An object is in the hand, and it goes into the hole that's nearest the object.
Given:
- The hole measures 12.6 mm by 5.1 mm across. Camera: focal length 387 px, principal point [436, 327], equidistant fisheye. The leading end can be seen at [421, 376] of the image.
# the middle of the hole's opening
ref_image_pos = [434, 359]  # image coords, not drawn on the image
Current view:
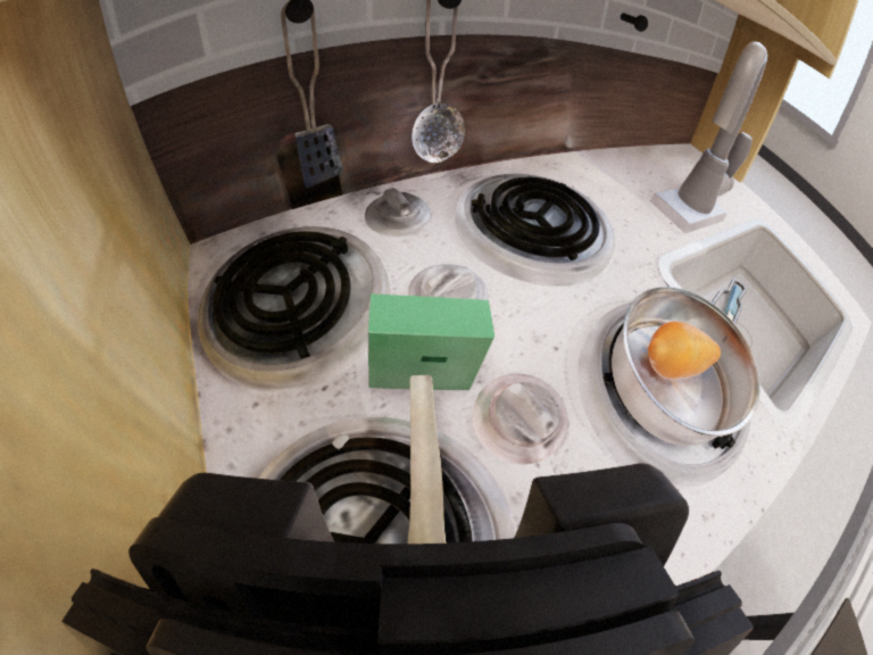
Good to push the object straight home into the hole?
Not yet. Turn the object 10° clockwise, as seen from its tail end. Shift the object 6.6 mm to the right and 0.8 mm further from the camera. Then slide it straight in.

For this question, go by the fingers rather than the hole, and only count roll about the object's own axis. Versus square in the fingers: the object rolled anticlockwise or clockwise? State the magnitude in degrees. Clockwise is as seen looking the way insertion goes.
anticlockwise, 3°
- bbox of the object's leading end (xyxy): [409, 374, 432, 379]
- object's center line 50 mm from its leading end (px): [423, 481]
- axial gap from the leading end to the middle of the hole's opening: 9.8 mm
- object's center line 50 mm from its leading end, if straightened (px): [425, 481]
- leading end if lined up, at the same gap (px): [435, 377]
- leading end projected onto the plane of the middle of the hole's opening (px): [420, 359]
